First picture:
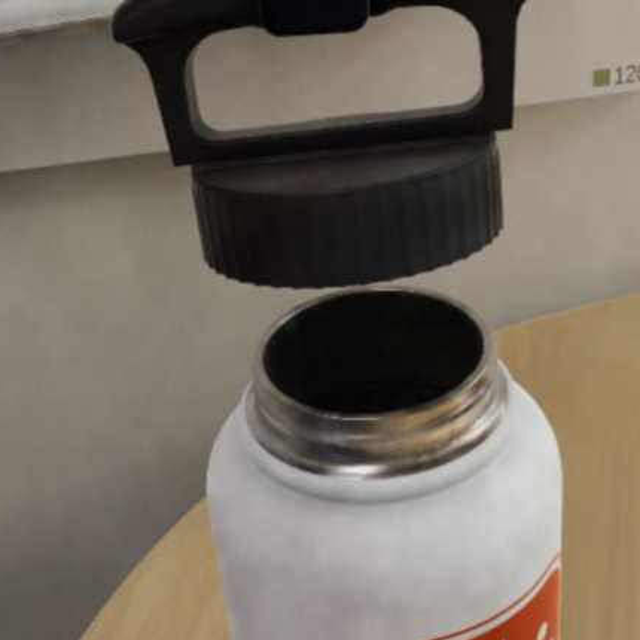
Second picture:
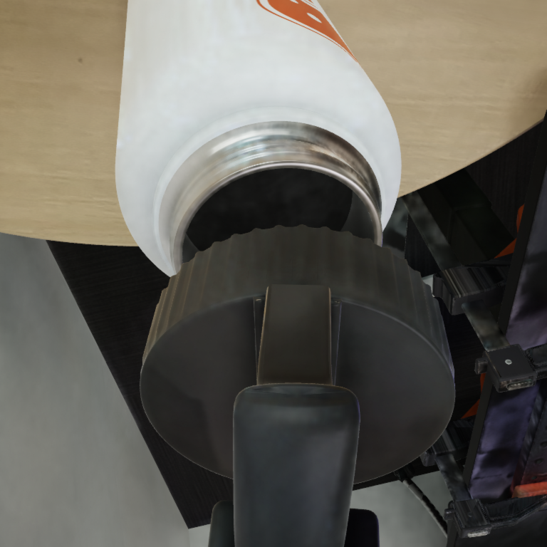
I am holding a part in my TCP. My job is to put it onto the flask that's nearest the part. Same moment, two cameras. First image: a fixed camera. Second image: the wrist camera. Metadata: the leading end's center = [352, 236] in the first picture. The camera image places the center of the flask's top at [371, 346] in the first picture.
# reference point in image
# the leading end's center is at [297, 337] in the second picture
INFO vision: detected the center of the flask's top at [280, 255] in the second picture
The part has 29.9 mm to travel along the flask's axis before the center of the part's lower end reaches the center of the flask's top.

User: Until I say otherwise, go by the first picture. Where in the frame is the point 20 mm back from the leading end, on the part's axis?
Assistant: [342, 150]
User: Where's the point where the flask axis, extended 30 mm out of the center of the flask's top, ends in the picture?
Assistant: [362, 236]
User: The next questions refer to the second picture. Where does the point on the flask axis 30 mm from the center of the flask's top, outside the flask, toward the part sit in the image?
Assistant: [299, 330]
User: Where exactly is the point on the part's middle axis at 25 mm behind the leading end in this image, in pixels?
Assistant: [295, 424]
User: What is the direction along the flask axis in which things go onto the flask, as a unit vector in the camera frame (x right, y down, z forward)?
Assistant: [-0.15, -0.62, 0.77]
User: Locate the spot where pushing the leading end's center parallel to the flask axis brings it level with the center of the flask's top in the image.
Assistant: [278, 262]
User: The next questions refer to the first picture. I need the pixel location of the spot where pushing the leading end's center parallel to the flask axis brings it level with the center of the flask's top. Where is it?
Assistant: [362, 345]
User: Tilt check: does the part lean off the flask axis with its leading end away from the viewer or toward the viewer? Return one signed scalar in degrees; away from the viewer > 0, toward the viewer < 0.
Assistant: -11.3
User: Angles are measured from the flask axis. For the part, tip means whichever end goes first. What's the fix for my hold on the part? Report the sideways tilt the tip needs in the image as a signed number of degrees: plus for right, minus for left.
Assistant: -1.8°
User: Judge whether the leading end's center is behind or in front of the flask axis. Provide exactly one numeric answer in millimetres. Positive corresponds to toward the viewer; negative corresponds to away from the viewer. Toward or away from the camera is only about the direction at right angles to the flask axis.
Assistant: -0.7
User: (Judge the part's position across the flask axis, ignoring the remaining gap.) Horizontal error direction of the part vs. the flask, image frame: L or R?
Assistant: L
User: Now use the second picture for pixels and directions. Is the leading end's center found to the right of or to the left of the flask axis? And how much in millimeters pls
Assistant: 1.0 mm left
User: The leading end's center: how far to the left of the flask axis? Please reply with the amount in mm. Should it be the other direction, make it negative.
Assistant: 1.0
